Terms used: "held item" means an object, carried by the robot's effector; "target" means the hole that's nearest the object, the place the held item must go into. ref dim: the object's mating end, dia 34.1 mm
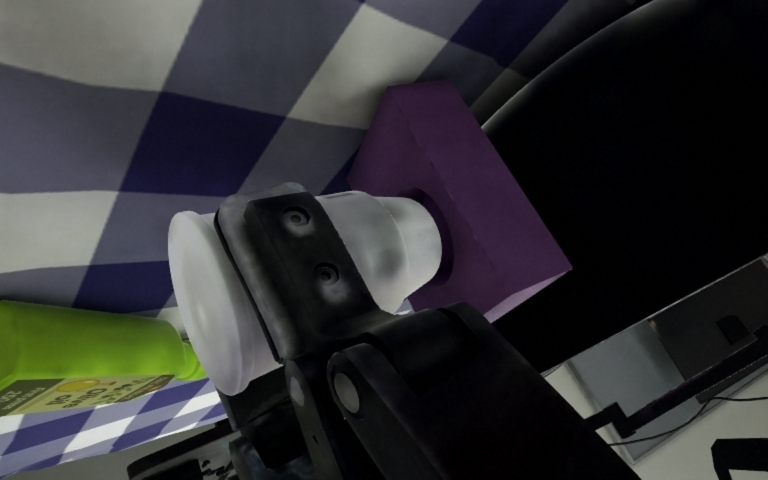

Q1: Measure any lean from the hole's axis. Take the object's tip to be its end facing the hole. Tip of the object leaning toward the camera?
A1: No
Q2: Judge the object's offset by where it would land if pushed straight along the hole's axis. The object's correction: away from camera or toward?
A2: Away from the camera.
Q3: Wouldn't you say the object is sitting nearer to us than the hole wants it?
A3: Yes
